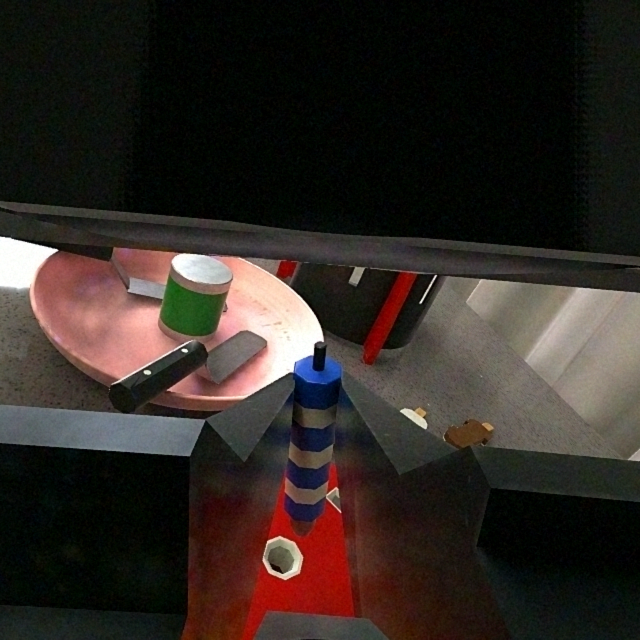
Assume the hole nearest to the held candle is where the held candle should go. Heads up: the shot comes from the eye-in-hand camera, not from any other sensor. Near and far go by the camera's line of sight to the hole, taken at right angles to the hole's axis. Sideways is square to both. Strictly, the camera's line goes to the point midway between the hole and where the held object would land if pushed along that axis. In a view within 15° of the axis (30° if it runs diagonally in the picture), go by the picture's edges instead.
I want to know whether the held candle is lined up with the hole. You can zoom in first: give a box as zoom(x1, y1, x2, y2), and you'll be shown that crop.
zoom(200, 440, 380, 620)
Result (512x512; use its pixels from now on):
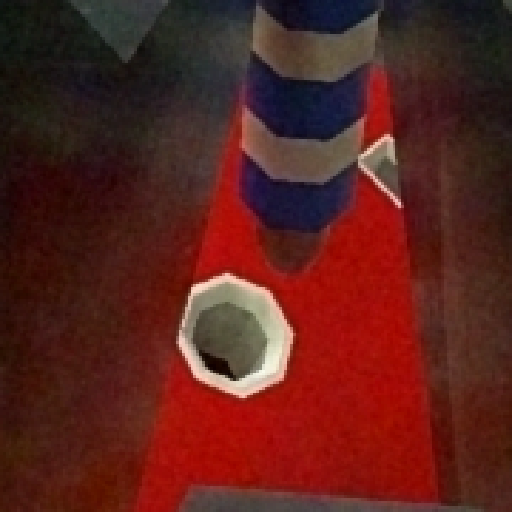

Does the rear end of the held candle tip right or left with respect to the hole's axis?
Left

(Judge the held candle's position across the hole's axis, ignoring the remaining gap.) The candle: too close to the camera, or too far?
Too close

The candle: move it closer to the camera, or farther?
Farther
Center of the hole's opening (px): (234, 333)
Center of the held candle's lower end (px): (289, 253)
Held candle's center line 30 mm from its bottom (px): (309, 54)
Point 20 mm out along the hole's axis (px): (291, 231)
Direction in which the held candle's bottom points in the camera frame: [-0.09, 0.87, 0.48]
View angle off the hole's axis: 36°
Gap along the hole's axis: 19.9 mm
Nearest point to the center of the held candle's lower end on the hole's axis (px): (291, 232)
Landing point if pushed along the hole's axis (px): (232, 355)
